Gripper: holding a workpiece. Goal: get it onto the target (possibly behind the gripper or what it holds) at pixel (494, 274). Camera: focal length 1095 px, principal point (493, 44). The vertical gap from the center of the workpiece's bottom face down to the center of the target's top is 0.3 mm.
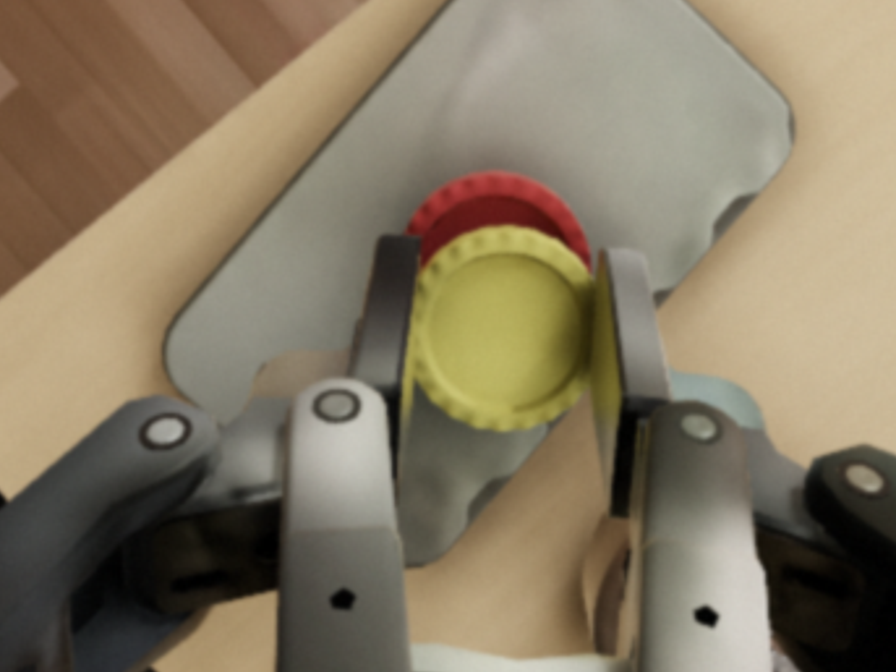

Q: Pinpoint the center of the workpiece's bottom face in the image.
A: (504, 321)

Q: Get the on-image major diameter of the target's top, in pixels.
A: 197 px

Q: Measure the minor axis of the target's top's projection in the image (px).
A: 192 px

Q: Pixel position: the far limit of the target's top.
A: (504, 371)

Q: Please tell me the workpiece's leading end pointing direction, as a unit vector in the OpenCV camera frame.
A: [-0.02, -0.07, 1.00]

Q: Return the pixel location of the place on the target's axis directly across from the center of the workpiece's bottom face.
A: (494, 274)

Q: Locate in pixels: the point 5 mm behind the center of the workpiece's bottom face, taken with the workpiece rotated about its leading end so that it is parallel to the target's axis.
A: (505, 331)

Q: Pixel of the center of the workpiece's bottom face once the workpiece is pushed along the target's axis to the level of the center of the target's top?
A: (504, 321)

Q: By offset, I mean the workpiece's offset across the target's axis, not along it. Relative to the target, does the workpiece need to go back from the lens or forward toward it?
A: Forward toward the lens, 8 mm.

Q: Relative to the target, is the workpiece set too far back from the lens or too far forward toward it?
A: Too far back from the lens, 8 mm.
